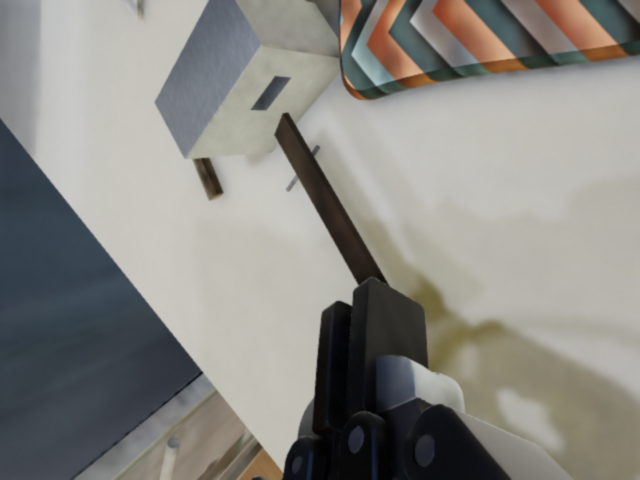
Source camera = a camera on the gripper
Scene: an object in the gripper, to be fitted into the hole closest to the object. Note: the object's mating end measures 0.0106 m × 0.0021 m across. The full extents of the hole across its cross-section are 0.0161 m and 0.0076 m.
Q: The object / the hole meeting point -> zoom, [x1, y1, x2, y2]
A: [160, 30, 360, 230]
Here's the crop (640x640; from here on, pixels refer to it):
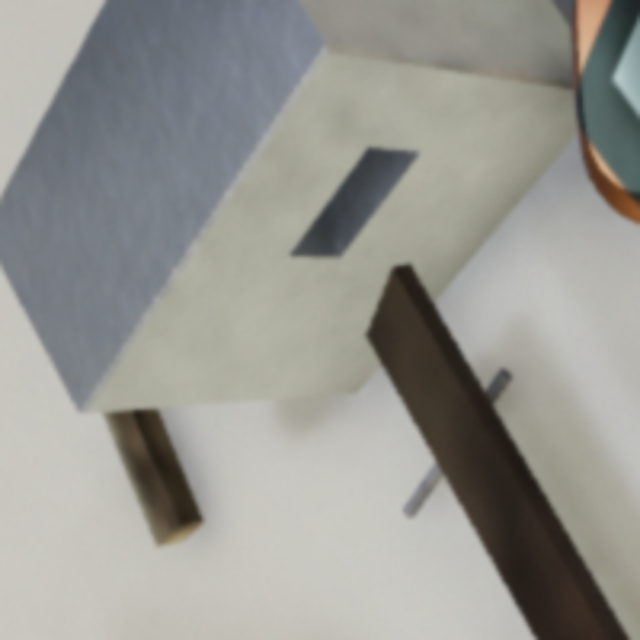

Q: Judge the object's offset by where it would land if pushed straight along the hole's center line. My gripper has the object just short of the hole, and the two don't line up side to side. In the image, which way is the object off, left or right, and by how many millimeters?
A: Left, 2.1 mm

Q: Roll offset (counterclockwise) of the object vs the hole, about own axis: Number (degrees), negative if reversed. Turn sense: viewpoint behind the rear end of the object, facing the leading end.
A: 17

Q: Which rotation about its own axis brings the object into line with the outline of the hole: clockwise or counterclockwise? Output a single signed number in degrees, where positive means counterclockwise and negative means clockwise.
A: -17

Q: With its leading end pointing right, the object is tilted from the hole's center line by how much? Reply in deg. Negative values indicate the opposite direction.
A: 1

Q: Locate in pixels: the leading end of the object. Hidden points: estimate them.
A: (386,298)

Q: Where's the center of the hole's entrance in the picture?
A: (353,205)

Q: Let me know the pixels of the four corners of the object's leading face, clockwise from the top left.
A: (392,267), (410,263), (379,327), (362,331)

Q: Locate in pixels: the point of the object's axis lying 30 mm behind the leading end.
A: (525,538)

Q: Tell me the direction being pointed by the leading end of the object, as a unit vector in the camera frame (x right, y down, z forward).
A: [-0.48, -0.85, 0.23]

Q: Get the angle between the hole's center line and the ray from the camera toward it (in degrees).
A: 60°

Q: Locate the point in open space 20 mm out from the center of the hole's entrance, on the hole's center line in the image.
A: (446,359)

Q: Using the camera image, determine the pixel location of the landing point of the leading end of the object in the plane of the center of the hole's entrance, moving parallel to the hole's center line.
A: (338,218)

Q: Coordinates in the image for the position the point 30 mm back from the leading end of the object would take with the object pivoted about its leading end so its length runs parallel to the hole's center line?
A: (529,538)
